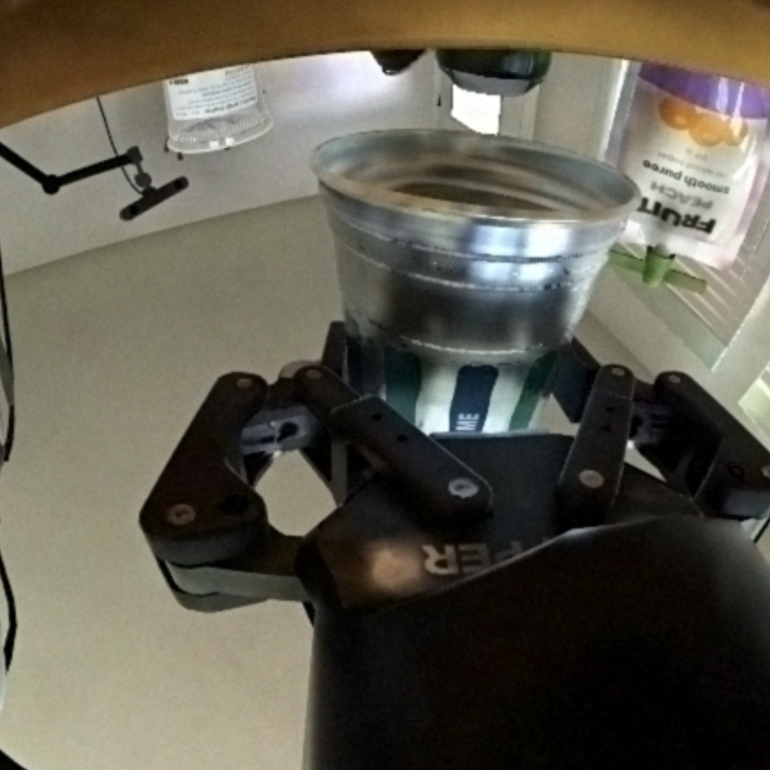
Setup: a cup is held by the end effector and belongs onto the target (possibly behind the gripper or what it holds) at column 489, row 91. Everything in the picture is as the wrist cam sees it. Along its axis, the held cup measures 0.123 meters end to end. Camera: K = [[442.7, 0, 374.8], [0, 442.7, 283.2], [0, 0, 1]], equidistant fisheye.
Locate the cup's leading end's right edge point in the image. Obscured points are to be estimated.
(635, 180)
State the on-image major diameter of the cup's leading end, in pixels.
336
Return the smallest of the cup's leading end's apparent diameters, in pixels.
75
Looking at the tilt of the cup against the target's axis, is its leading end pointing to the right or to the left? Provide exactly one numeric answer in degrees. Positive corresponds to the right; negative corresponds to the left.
+0.3
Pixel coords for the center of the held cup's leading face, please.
(477, 155)
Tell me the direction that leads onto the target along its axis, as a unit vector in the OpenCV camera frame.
[-0.03, -0.77, -0.64]
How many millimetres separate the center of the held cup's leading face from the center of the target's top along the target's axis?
19.3 mm
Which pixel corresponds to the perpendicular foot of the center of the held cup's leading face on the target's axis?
(484, 155)
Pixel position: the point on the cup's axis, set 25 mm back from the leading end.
(468, 234)
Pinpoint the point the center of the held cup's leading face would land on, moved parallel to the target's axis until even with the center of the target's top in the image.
(482, 91)
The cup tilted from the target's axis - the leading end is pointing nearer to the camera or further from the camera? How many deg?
11.3° further
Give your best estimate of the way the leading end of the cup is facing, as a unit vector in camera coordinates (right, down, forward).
[0.03, -0.87, -0.49]
